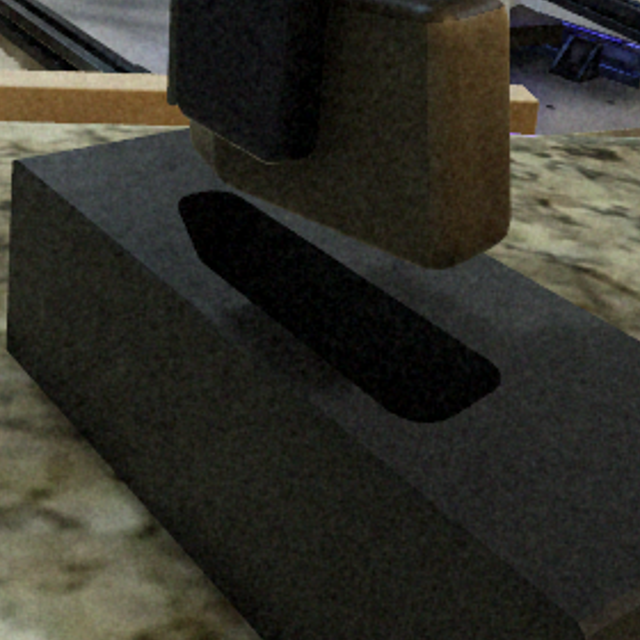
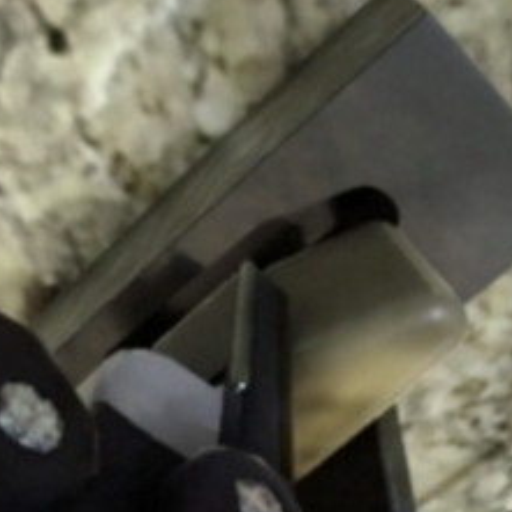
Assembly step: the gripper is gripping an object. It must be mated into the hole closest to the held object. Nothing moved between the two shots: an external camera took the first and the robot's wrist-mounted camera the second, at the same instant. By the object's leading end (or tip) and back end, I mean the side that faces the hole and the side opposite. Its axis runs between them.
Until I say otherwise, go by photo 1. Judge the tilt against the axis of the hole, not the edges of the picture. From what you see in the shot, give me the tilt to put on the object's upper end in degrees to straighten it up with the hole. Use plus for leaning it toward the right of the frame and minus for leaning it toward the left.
7°
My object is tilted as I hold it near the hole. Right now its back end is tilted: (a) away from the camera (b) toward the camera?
a
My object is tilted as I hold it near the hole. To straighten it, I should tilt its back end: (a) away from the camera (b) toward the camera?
b
